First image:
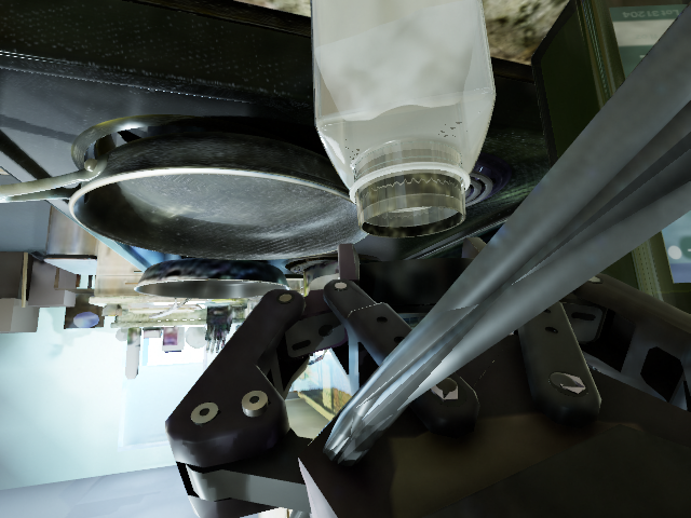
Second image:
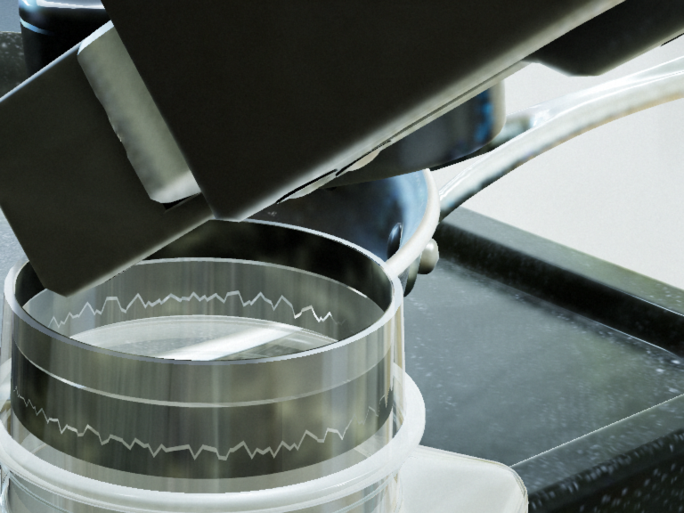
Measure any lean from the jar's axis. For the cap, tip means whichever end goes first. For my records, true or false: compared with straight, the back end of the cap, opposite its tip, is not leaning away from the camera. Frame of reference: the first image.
False

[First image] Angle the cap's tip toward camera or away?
away

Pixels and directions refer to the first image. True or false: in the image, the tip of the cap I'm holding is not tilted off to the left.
True

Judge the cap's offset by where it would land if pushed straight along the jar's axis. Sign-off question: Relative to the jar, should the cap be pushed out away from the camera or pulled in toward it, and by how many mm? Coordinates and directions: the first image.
Out away from the camera, 8.2 mm

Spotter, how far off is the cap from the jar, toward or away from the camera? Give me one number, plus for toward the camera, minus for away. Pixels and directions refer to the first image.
+8.2 mm
